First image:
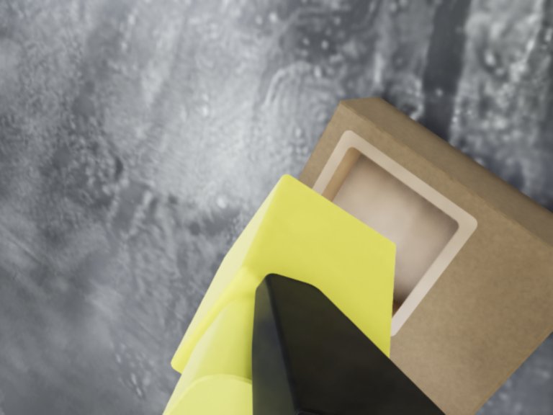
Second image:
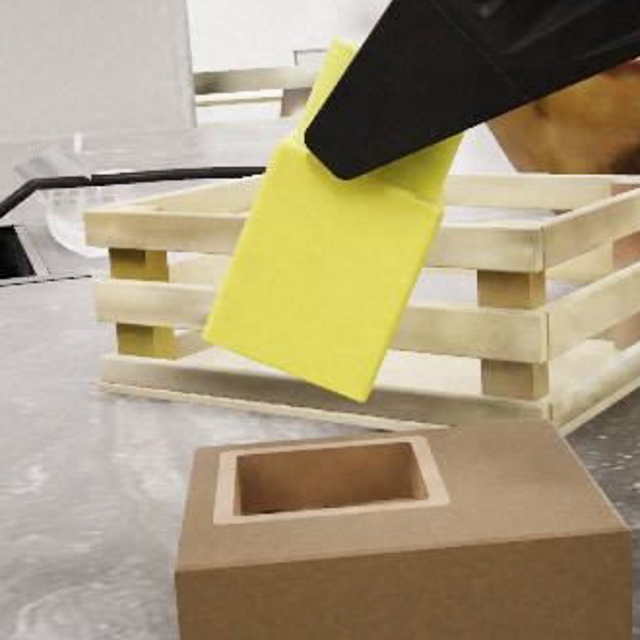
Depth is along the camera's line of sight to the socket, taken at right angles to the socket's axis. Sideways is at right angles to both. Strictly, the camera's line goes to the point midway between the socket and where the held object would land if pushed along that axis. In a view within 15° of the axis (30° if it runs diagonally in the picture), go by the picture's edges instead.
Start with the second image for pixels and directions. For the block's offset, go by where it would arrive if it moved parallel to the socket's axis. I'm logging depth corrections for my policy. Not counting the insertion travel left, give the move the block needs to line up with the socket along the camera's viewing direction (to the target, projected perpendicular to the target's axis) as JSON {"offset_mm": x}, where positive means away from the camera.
{"offset_mm": 1.9}
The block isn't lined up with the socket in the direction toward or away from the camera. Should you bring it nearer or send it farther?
Farther
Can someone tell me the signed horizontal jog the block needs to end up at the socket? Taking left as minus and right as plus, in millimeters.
+5.1 mm
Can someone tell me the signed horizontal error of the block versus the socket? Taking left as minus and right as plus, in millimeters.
-5.1 mm
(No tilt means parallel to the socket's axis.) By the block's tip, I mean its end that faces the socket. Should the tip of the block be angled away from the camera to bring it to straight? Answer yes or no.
no
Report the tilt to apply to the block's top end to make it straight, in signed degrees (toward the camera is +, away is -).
-4°
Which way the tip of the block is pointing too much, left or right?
It points too much to the left.
